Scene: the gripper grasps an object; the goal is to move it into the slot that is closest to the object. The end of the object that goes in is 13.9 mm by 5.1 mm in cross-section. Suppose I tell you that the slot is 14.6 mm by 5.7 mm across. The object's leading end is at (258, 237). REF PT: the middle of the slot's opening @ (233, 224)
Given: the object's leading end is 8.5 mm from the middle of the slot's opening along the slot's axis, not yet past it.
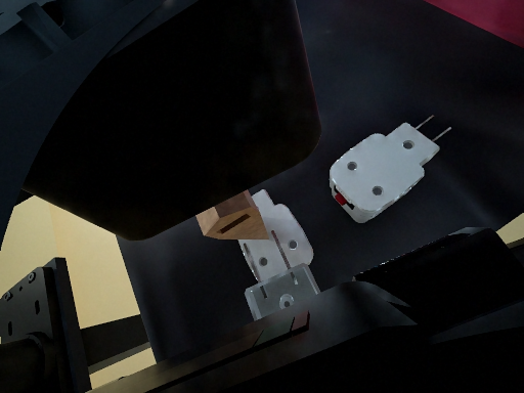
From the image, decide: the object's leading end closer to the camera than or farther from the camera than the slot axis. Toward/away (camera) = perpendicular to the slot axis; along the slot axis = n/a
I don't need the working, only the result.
farther
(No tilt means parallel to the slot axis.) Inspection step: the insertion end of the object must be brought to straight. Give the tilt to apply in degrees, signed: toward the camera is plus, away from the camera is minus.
-4°
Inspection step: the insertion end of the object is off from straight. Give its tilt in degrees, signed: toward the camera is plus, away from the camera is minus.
4°
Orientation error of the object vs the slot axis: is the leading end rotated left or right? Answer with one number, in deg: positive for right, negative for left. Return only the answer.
4
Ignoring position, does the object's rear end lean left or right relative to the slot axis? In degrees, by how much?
4° left
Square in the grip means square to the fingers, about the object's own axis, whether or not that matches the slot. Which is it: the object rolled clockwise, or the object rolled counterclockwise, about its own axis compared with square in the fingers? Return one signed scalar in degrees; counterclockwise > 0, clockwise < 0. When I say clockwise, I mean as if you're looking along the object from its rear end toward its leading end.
-9
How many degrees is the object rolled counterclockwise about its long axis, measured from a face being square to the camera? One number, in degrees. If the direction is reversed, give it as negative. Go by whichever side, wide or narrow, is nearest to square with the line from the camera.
3
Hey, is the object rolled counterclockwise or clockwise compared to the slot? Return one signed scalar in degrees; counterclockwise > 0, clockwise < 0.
-10
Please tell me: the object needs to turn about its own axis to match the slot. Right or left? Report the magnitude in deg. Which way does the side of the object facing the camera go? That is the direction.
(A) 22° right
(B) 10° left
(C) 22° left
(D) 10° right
B
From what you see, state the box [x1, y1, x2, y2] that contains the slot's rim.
[215, 213, 250, 234]
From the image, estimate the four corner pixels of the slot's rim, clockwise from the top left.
(215, 232), (246, 213), (250, 216), (222, 234)
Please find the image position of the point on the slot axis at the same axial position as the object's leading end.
(242, 242)
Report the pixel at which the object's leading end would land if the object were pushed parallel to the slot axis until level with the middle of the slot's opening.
(250, 220)
